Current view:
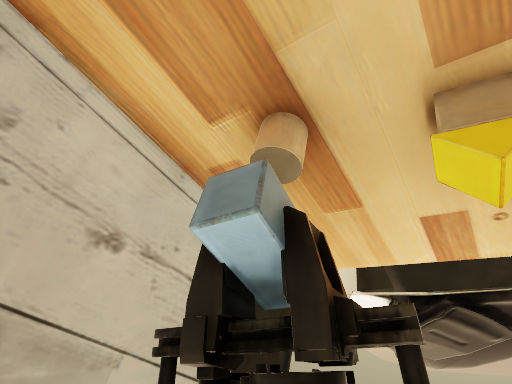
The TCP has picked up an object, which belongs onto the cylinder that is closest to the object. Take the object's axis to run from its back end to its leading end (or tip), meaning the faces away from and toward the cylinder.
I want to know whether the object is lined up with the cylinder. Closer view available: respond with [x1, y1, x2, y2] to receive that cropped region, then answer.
[150, 70, 380, 300]
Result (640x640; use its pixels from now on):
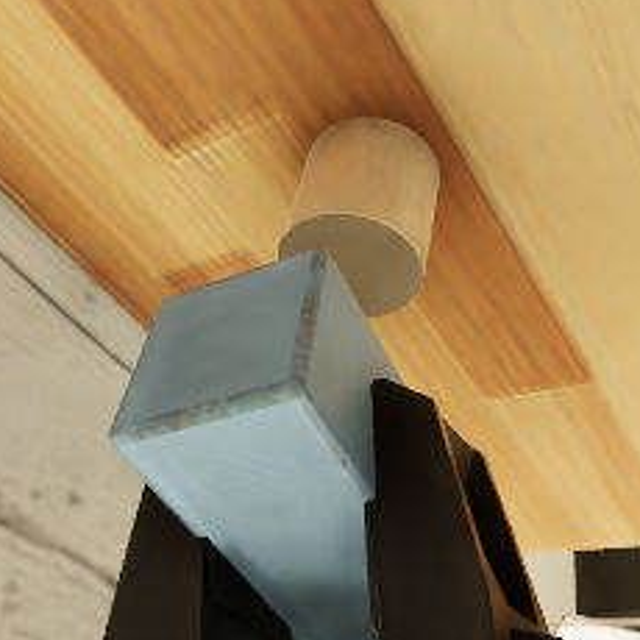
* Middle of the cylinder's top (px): (349, 270)
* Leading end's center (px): (330, 407)
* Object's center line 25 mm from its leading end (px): (310, 535)
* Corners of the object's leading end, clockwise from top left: (158, 296), (324, 238), (476, 502), (333, 529)
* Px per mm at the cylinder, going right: 5.2
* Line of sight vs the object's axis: 47 degrees
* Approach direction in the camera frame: [0.21, -0.76, 0.61]
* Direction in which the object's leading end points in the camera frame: [0.14, -0.66, 0.74]
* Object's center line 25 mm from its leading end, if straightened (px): (297, 547)
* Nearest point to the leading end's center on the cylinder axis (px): (314, 412)
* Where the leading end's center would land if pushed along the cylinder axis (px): (363, 264)
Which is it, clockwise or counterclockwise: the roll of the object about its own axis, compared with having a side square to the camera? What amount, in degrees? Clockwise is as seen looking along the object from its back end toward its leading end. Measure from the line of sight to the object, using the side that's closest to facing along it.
Counterclockwise, 32 degrees
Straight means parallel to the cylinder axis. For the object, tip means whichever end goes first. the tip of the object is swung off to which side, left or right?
left
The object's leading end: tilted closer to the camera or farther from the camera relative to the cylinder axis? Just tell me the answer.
Farther
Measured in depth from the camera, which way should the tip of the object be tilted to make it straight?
Toward the camera
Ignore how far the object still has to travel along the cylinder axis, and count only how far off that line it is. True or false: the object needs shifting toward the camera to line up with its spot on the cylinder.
False
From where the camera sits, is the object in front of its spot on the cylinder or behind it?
in front
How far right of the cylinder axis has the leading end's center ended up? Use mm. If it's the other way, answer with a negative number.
2.4
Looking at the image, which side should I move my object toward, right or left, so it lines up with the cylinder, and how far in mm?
Left, 2.4 mm
